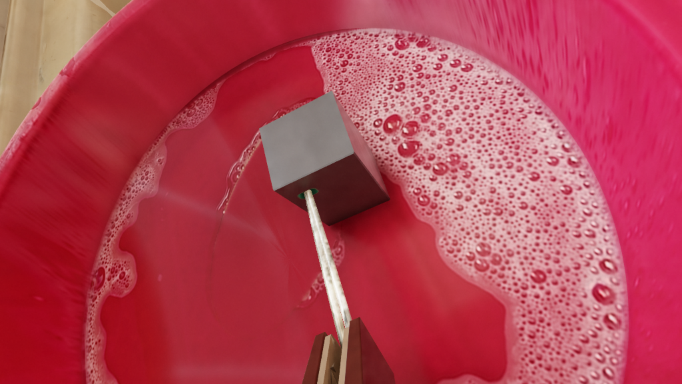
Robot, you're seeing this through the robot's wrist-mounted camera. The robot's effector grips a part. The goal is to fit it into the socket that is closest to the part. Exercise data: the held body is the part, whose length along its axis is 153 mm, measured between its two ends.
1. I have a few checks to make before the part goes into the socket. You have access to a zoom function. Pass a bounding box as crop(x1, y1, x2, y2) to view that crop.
crop(270, 130, 370, 230)
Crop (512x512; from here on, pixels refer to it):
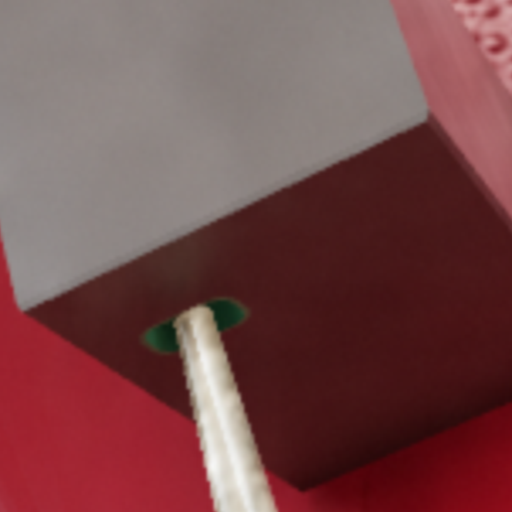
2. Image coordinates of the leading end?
(191, 313)
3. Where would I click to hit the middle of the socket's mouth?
(195, 326)
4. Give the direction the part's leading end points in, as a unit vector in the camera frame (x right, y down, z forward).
[-0.27, -0.78, 0.56]
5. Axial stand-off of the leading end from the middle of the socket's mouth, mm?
2.1 mm
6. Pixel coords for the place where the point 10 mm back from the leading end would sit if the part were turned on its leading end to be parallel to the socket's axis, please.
(222, 424)
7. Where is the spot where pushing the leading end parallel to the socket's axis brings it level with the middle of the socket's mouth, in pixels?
(185, 290)
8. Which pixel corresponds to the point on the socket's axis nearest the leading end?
(201, 348)
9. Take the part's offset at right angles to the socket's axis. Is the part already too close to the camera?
Yes
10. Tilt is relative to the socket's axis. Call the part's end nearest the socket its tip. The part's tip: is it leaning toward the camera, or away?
away
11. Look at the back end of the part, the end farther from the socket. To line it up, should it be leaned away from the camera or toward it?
Away
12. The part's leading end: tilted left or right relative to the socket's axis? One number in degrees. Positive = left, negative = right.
0
